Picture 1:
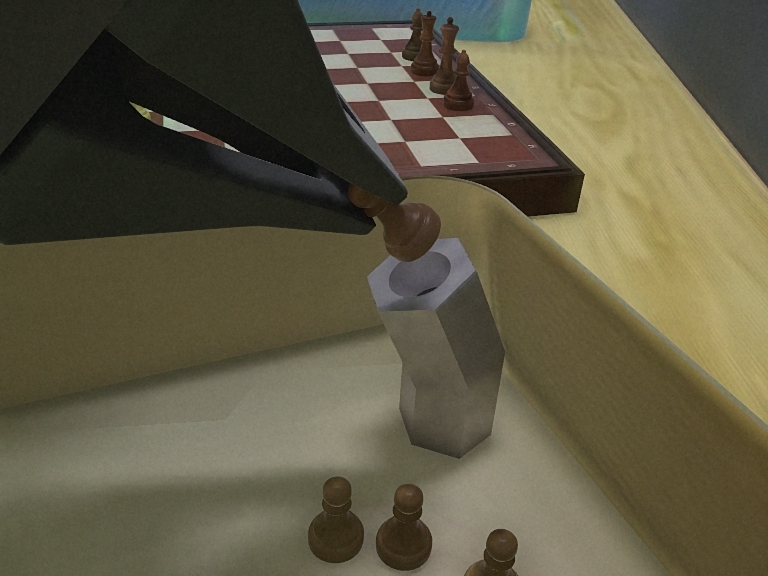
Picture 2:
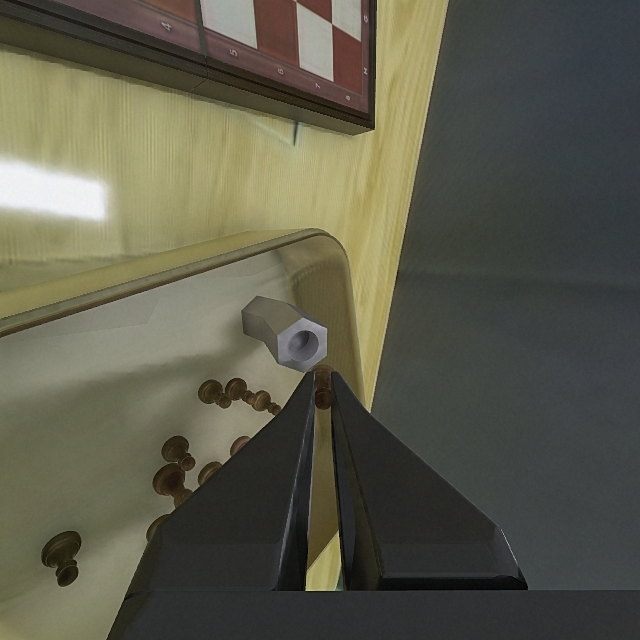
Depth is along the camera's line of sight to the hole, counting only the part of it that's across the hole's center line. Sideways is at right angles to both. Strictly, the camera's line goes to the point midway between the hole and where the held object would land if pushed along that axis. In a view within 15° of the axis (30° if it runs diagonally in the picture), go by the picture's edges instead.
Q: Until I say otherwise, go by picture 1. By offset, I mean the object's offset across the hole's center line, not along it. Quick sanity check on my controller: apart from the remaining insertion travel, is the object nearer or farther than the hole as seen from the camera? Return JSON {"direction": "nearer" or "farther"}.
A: {"direction": "nearer"}
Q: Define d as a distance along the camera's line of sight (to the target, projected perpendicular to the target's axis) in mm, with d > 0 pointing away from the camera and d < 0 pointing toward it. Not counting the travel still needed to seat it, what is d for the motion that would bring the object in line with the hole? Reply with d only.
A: 8.5
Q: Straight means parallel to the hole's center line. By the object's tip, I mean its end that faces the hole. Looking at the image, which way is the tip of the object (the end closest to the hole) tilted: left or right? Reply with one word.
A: right
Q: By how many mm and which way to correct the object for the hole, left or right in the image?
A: 2.9 mm left
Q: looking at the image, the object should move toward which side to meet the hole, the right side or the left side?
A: the left side
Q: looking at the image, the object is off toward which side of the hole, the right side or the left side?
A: the right side
